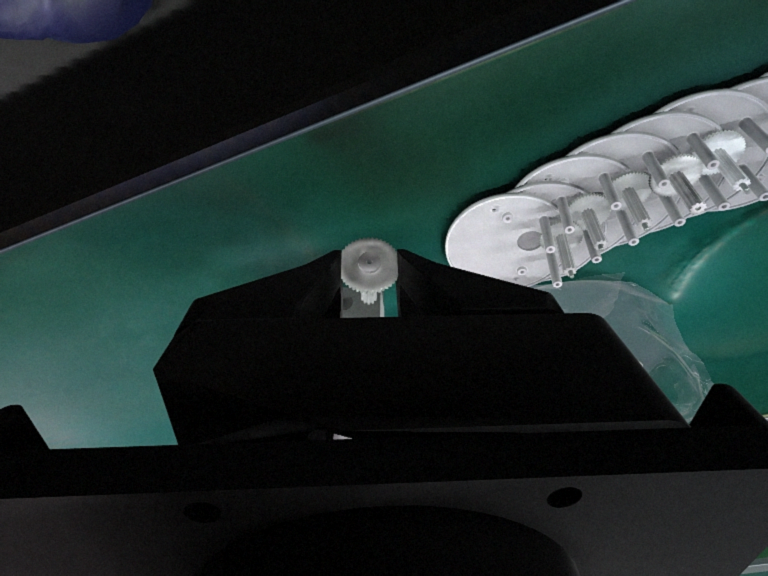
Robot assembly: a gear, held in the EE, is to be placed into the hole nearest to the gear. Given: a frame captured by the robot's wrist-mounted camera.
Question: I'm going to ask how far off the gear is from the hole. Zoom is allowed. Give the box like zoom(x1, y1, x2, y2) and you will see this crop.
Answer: zoom(280, 250, 450, 420)
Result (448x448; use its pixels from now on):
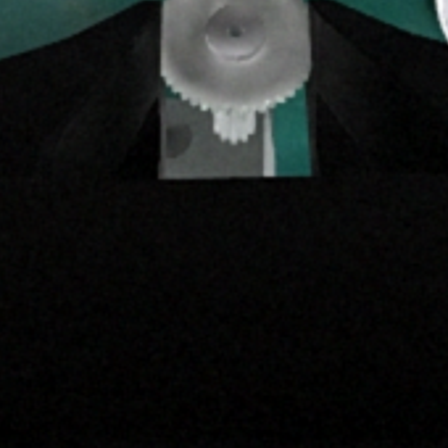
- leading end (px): (234, 125)
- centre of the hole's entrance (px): (169, 137)
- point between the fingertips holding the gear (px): (235, 45)
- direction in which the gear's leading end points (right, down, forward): [-0.04, 0.46, 0.89]
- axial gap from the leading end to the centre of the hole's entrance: 34 mm
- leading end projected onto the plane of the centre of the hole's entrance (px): (249, 212)
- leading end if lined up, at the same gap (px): (140, 41)
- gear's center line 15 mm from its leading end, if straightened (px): (225, 77)
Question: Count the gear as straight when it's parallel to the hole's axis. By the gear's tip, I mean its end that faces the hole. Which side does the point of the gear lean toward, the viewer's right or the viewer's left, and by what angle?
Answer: The viewer's left, 4.7°
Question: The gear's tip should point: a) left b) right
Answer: b
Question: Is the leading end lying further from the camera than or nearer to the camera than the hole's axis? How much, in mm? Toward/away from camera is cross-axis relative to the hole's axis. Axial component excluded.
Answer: 18 mm nearer
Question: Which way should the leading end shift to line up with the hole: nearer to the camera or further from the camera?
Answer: further
